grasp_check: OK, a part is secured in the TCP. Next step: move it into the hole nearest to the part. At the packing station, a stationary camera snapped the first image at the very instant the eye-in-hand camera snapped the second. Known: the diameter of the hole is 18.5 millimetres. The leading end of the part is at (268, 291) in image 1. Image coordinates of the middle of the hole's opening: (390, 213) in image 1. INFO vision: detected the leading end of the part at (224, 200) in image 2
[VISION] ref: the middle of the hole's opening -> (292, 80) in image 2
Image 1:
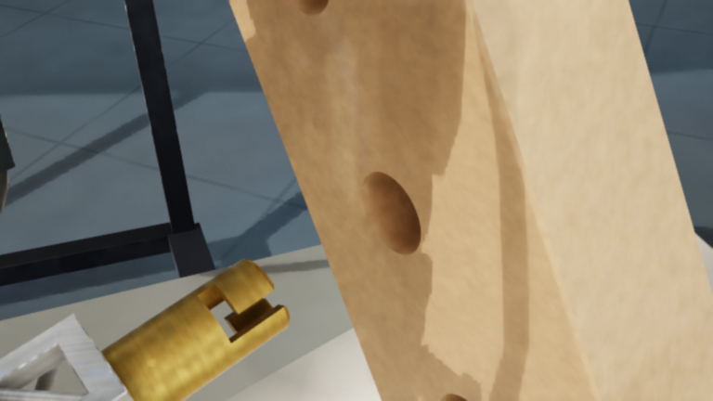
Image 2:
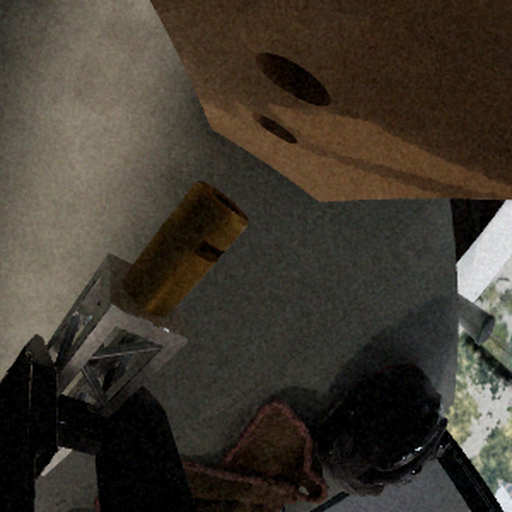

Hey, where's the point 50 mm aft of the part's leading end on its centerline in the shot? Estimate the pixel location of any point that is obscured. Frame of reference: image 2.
(107, 343)
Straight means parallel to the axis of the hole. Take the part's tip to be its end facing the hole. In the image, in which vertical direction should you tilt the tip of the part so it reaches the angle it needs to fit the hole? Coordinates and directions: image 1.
Down
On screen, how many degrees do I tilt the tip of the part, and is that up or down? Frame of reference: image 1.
6°, down
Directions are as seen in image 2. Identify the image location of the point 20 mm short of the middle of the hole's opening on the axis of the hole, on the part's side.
(247, 152)
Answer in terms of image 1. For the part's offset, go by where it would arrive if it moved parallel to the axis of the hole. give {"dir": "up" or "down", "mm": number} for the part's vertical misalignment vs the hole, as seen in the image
{"dir": "down", "mm": 2.2}
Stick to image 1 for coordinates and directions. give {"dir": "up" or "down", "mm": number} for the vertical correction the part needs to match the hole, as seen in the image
{"dir": "up", "mm": 2.2}
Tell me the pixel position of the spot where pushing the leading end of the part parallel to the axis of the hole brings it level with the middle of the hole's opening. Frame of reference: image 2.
(297, 86)
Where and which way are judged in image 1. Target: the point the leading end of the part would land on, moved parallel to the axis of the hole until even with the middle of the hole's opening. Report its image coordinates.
(397, 222)
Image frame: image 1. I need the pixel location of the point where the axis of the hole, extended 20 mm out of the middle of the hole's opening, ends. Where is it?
(311, 255)
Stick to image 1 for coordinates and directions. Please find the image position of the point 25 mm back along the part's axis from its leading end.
(149, 371)
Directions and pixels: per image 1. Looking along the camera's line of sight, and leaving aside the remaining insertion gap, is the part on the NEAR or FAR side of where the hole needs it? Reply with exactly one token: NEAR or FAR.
NEAR
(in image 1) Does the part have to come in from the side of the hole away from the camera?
No
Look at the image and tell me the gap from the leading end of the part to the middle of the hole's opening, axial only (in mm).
31.6 mm
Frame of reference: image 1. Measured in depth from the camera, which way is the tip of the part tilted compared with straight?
Toward the camera
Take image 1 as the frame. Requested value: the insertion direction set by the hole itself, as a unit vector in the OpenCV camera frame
[0.78, -0.39, 0.50]
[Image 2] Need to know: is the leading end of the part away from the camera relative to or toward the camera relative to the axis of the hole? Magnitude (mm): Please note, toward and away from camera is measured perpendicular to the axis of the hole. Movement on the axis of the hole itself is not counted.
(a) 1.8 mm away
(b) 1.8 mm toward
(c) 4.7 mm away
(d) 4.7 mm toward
a
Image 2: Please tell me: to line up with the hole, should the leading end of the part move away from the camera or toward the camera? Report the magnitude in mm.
toward, 1.8 mm
